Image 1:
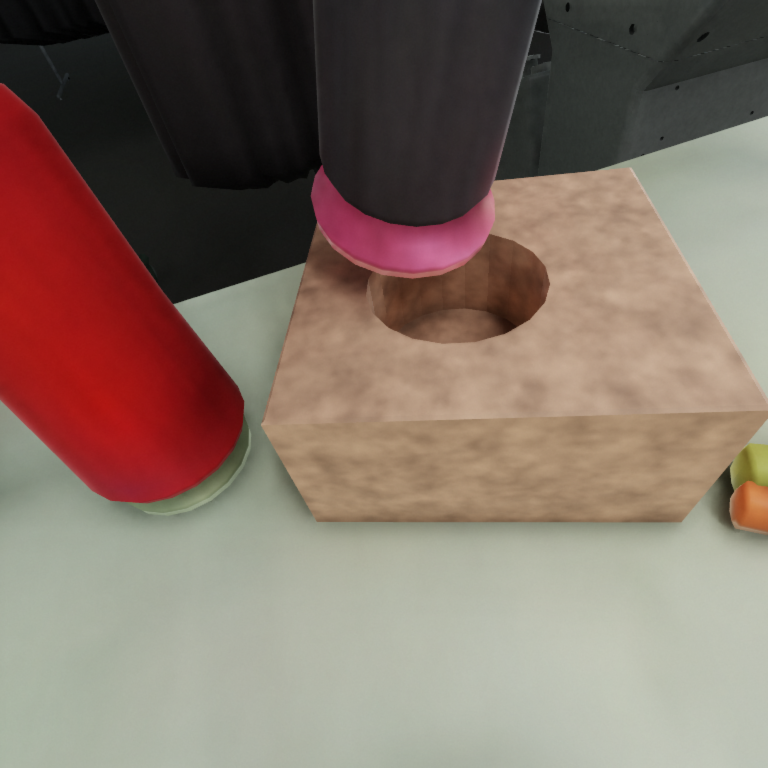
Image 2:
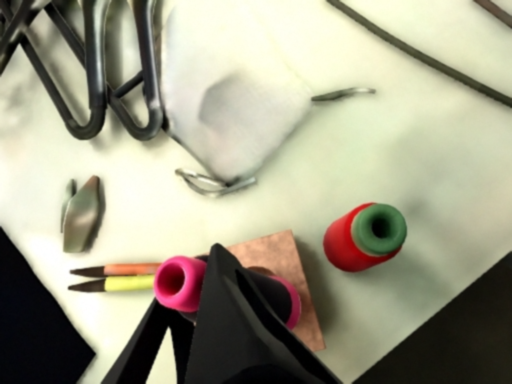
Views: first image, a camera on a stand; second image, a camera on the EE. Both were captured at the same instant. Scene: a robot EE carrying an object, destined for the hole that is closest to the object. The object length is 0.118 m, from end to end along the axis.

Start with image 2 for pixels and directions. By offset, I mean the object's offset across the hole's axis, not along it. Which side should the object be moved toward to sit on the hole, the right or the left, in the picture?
left
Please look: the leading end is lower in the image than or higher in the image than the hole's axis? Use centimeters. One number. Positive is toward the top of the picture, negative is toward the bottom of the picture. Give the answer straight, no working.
-0.7
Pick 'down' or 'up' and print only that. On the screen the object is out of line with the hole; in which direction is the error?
down
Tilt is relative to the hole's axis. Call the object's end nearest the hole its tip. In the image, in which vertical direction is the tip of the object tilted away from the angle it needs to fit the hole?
Down
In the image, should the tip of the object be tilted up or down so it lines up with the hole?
up
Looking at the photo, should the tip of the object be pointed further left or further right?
It should be pointed further left.
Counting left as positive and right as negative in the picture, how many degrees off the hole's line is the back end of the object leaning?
16.2°
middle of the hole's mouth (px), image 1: [455, 281]
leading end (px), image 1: [402, 210]
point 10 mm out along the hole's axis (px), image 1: [454, 244]
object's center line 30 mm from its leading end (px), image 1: [424, 75]
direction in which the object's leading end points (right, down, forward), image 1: [-0.09, 0.45, 0.89]
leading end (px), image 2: [272, 307]
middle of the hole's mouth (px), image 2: [255, 294]
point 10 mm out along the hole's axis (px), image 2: [253, 295]
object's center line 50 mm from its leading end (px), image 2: [240, 300]
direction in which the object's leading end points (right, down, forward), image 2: [0.39, 0.37, 0.84]
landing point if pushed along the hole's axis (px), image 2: [273, 305]
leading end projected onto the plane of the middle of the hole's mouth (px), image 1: [408, 259]
